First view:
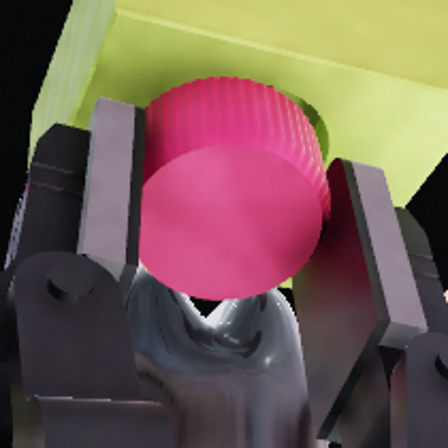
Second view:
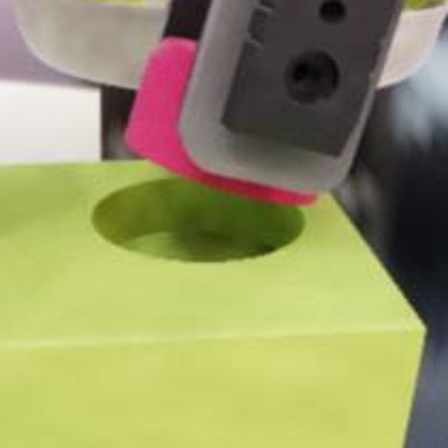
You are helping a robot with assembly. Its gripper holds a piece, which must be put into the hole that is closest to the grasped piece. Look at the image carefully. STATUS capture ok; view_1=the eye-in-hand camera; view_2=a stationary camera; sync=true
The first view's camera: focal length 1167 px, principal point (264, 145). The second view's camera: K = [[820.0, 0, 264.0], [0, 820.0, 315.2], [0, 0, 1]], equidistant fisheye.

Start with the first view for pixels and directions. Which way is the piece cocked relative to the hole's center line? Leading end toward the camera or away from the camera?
Away

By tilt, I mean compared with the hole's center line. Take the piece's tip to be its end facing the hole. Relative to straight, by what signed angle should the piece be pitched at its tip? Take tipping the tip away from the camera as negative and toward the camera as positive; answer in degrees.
+17°

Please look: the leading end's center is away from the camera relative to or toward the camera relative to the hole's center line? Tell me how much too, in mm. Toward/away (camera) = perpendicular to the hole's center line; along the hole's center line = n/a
Toward, 4.7 mm

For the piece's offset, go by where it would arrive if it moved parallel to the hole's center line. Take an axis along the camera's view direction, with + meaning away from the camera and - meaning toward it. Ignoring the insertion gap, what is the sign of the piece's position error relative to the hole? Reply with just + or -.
-

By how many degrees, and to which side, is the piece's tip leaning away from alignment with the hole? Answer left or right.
2 degrees, left

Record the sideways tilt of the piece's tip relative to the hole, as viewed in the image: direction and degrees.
Left, 2°
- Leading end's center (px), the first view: (220, 163)
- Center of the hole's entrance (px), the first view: (230, 150)
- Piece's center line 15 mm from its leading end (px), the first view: (226, 221)
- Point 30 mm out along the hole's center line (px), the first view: (238, 311)
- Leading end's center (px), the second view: (221, 166)
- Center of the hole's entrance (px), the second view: (198, 214)
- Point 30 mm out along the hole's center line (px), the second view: (206, 13)
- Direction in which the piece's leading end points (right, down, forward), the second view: [-0.32, 0.88, 0.35]
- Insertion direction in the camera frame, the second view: [-0.06, 0.87, 0.50]
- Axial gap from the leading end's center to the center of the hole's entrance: 6.5 mm
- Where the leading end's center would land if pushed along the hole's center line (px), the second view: (219, 205)
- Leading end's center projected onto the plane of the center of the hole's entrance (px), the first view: (219, 131)
